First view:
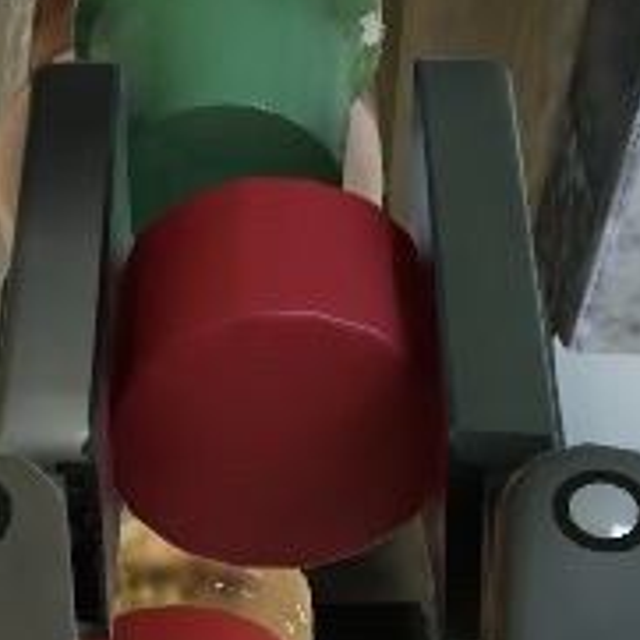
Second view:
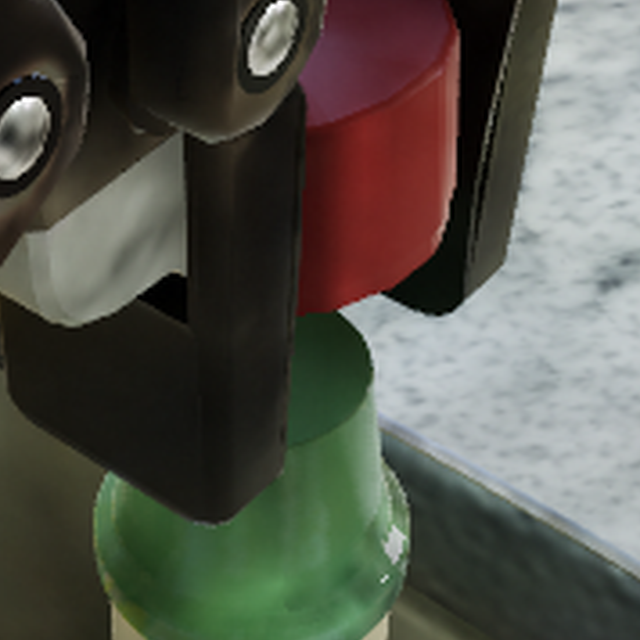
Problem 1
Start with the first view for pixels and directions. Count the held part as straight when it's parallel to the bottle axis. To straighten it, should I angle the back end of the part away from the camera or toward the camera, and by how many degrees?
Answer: Away from the camera, 5 degrees

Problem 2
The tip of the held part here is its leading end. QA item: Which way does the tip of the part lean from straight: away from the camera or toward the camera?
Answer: The tip leans 5° away from the camera.

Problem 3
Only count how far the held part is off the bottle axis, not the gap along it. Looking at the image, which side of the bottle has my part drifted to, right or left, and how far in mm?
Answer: Right, 3.3 mm
